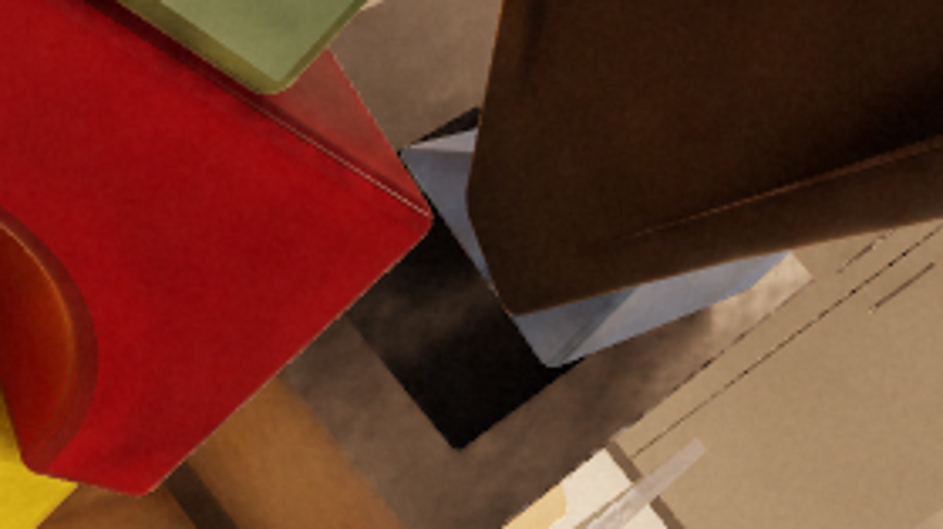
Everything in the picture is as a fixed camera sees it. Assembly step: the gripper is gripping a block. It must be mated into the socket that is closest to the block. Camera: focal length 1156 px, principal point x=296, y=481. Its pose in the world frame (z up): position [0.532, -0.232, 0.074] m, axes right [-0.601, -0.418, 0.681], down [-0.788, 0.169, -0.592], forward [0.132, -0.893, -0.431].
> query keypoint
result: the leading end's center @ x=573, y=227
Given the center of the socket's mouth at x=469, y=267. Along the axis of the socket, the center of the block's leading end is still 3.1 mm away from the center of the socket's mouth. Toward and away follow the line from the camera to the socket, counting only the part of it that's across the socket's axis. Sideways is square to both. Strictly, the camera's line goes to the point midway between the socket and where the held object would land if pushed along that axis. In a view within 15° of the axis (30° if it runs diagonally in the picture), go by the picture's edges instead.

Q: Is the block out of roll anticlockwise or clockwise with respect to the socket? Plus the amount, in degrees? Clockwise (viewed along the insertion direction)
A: Clockwise, 10°
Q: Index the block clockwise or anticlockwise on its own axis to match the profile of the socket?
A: Anticlockwise
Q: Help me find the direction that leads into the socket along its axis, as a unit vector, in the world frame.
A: [0.00, -0.66, -0.75]
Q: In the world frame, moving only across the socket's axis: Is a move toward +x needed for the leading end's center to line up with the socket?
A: Yes
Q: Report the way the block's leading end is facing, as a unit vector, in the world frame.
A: [-0.06, -0.55, -0.83]
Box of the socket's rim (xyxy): [271, 103, 654, 453]
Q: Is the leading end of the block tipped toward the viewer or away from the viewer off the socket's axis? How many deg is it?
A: Toward, 8°
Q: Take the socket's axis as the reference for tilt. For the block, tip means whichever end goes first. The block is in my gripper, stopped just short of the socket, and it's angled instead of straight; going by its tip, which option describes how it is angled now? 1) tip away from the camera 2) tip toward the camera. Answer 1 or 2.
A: 2
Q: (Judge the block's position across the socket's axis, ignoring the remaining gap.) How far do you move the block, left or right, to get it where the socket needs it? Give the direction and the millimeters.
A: 6 mm left
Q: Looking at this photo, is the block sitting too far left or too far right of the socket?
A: It's sitting too far right.
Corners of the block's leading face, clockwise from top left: x=394, y=154, x=595, y=103, x=742, y=297, x=546, y=376
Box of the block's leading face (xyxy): [394, 103, 742, 376]
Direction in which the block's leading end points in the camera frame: [-0.30, 0.45, 0.84]
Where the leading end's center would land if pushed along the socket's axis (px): x=560, y=243
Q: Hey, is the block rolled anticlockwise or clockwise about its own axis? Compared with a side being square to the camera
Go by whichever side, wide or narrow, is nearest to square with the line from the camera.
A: Clockwise
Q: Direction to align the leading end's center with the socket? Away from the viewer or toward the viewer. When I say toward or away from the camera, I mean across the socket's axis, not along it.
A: Toward
